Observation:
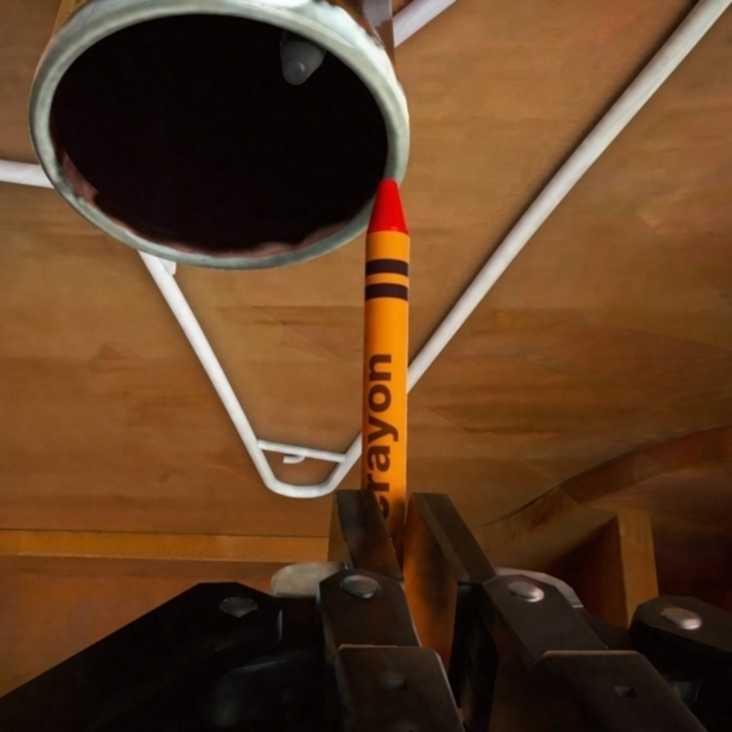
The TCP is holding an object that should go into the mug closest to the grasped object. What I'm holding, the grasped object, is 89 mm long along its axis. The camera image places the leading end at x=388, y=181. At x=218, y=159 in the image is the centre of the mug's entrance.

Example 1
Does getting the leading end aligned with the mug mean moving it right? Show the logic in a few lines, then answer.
Leading end at x=388, y=181, mug at x=218, y=159
Gap along the axis ≈ 6.5 mm
Pushed straight in, it lands at x=388, y=154
Its miss has a component of 169.8 px right
Scale that way ≈ 5.13 px/mm
Offset = 169.8 / 5.13 = 33.1 mm
Final answer: No
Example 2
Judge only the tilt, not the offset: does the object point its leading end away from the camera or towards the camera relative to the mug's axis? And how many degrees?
Towards, 19°
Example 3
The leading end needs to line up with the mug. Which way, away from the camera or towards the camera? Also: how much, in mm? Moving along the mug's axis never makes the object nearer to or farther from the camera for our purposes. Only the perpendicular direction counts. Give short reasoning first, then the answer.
Leading end at x=388, y=181, mug at x=218, y=159
Gap along the axis ≈ 6.5 mm
Pushed straight in, it lands at x=388, y=154
Its miss has a component of 14.0 px towards the camera
Scale that way ≈ 3.64 px/mm
Offset = 14.0 / 3.64 = 3.8 mm
Final answer: Away, 3.8 mm
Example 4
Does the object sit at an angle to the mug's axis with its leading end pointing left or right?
Left
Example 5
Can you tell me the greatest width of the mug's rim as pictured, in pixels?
348 px
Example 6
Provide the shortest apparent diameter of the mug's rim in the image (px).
243 px
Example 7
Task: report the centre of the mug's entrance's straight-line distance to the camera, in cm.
19.6 cm
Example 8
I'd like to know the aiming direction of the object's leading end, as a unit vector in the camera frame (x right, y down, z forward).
[0.03, -0.99, 0.10]
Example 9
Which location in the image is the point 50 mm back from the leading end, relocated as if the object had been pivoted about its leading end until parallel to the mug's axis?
x=386, y=414
